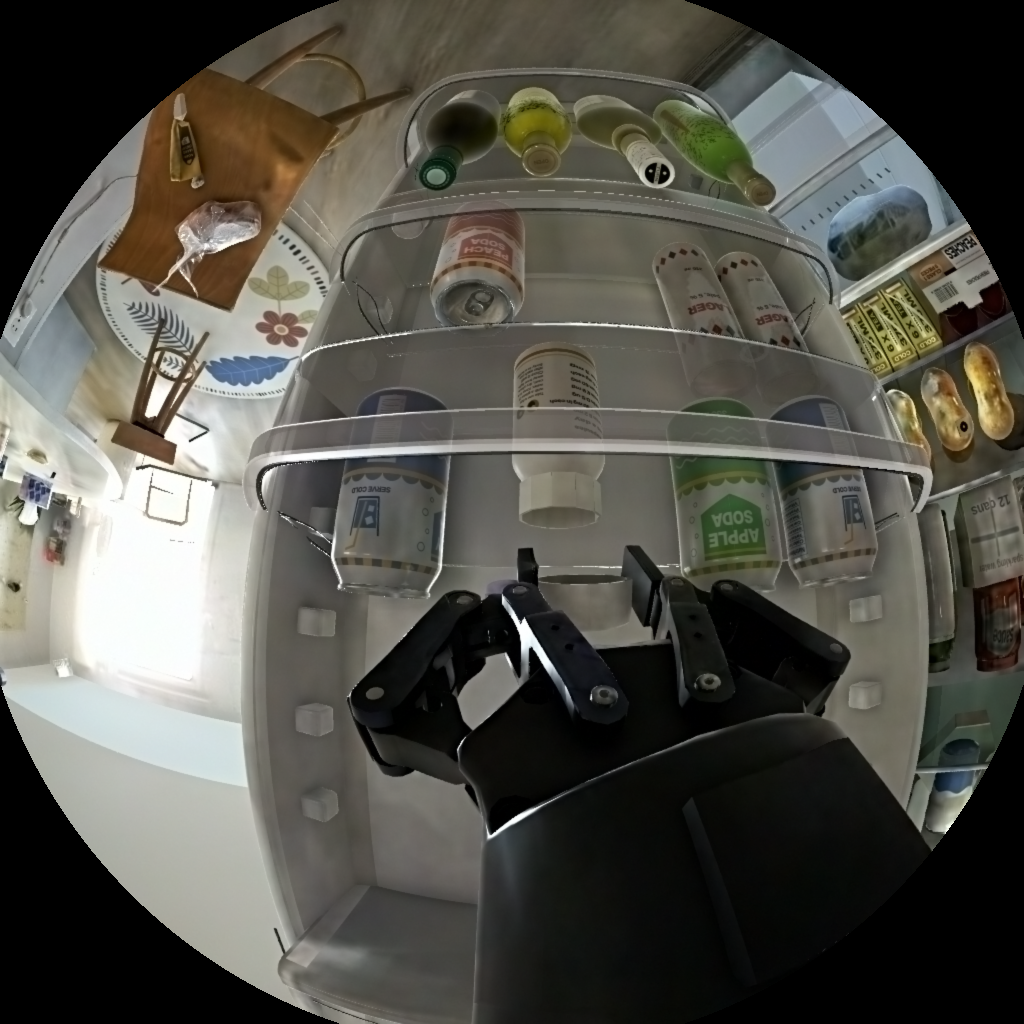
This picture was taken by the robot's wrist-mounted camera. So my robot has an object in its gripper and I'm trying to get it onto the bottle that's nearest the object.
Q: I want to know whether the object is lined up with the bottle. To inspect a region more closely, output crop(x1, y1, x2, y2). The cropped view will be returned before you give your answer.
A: crop(490, 450, 730, 690)
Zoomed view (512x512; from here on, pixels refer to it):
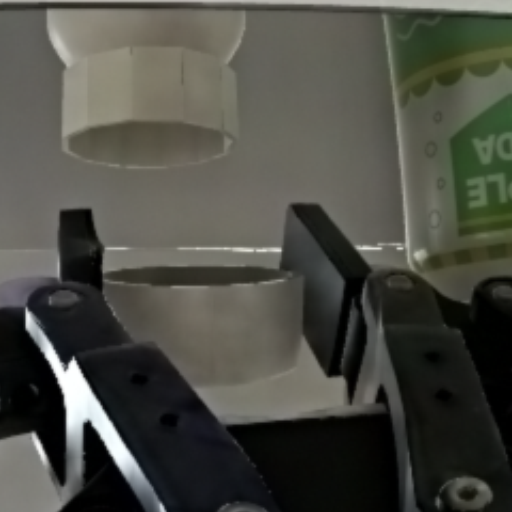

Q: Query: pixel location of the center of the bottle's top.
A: (149, 146)

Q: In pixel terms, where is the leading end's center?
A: (195, 274)

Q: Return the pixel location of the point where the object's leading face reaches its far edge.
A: (192, 264)

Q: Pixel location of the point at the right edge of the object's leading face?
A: (302, 272)

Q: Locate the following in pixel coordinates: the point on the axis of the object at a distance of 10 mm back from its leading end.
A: (195, 322)

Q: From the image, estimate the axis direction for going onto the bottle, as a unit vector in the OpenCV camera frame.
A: [0.03, -0.96, 0.28]

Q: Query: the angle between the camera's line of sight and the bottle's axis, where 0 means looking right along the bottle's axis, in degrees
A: 75°

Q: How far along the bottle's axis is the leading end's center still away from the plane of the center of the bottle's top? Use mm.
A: 27 mm

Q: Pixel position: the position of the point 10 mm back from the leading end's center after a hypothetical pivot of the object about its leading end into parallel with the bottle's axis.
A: (195, 323)

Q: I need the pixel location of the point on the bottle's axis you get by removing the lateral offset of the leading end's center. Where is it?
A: (149, 275)

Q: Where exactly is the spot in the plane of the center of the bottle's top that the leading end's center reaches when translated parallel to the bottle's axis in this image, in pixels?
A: (193, 145)

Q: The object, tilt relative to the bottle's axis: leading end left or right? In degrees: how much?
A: 0°

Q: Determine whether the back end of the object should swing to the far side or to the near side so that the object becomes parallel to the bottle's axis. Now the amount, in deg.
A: Near side, 12°

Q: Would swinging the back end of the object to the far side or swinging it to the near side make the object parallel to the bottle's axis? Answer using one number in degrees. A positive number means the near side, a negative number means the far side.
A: 12

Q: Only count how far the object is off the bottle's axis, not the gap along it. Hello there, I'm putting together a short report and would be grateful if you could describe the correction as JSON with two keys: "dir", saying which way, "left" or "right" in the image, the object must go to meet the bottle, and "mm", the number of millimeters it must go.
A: {"dir": "left", "mm": 10}

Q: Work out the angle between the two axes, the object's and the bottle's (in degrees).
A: 12°
